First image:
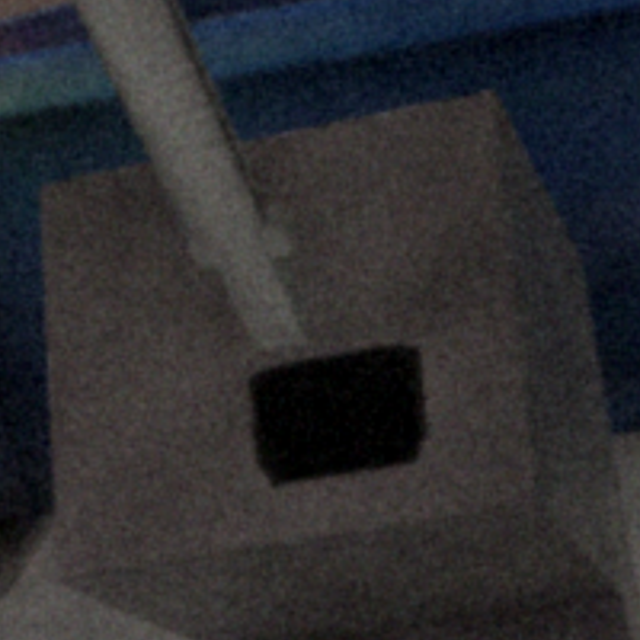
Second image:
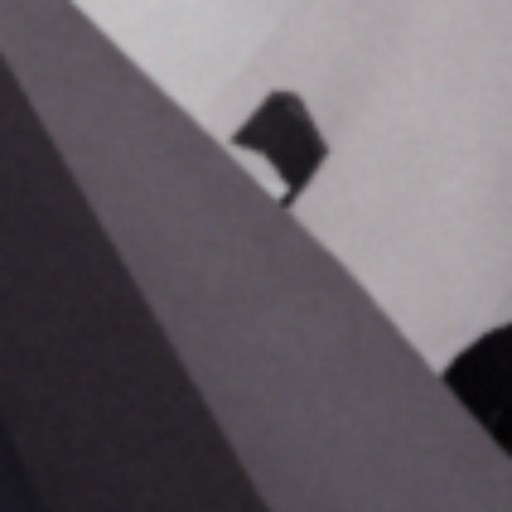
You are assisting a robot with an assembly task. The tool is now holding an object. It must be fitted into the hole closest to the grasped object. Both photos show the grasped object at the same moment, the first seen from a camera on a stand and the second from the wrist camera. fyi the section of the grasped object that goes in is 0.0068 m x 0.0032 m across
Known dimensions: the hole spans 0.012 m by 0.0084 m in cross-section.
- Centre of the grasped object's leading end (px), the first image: (283, 333)
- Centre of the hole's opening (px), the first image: (338, 414)
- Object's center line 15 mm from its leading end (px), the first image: (214, 183)
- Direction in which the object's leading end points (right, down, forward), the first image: [0.24, 0.60, 0.77]
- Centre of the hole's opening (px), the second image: (234, 200)
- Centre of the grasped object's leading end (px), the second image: (254, 196)
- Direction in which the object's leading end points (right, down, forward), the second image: [0.68, 0.26, 0.69]
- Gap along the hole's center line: 3 mm
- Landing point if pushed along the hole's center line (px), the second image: (293, 220)
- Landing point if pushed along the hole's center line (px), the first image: (296, 345)

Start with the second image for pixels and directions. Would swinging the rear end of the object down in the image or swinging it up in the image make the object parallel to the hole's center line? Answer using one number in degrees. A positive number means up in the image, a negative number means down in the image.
9

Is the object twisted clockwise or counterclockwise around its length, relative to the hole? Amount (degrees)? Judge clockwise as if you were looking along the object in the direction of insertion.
Clockwise, 2 degrees

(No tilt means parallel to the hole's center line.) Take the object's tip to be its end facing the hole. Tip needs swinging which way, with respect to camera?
Toward the camera.

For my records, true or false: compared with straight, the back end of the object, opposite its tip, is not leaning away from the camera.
True

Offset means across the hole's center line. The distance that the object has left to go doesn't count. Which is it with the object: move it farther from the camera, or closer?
Move it farther from the camera, 6 mm.

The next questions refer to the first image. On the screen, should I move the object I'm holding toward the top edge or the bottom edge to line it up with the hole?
bottom

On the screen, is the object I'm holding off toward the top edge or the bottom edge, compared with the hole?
top

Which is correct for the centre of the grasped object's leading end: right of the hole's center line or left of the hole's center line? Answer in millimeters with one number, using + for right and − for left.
-3

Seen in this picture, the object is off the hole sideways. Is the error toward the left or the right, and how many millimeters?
Toward the left, 3 mm
